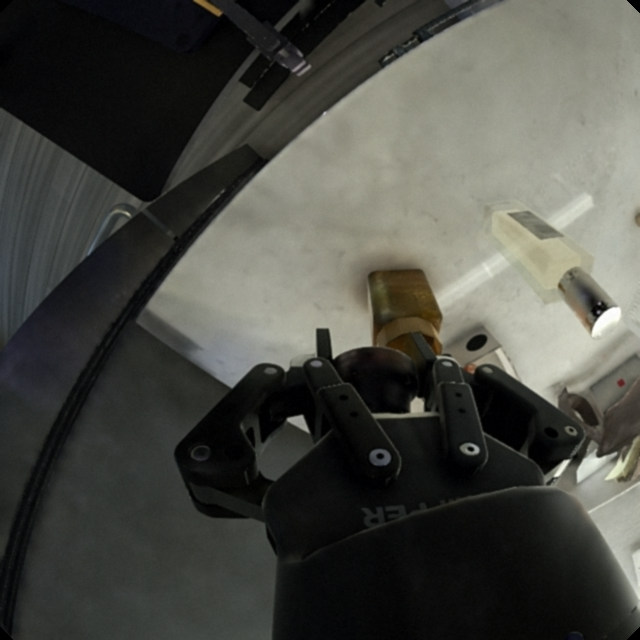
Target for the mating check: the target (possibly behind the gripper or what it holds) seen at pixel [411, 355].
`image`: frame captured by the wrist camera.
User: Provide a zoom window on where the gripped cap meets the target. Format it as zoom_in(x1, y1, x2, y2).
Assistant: zoom_in(260, 240, 500, 480)
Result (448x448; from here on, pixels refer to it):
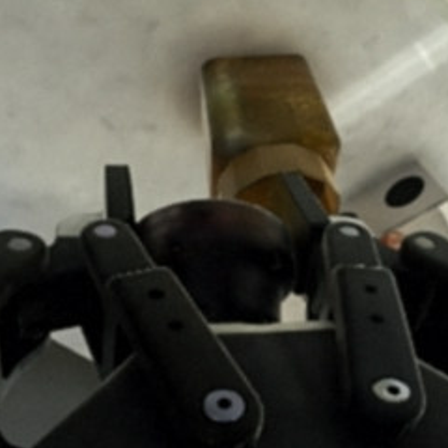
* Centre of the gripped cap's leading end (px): [206, 245]
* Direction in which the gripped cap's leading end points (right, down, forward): [0.07, -0.69, 0.72]
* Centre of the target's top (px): [282, 216]
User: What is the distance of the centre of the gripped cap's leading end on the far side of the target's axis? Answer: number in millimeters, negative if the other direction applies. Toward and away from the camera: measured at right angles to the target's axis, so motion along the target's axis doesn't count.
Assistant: -16.5
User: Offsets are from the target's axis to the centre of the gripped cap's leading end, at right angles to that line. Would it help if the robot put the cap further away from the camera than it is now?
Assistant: Yes
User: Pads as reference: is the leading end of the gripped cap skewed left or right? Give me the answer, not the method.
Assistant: Right
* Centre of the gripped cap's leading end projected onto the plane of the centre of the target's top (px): [200, 195]
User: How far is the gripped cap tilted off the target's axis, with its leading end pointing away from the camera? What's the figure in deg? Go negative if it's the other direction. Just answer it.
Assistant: -3
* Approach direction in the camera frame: [0.02, -0.64, 0.77]
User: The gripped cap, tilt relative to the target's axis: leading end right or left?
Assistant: Right
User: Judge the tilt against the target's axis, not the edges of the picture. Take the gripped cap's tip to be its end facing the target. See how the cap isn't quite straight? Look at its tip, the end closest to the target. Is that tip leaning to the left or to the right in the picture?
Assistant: Right
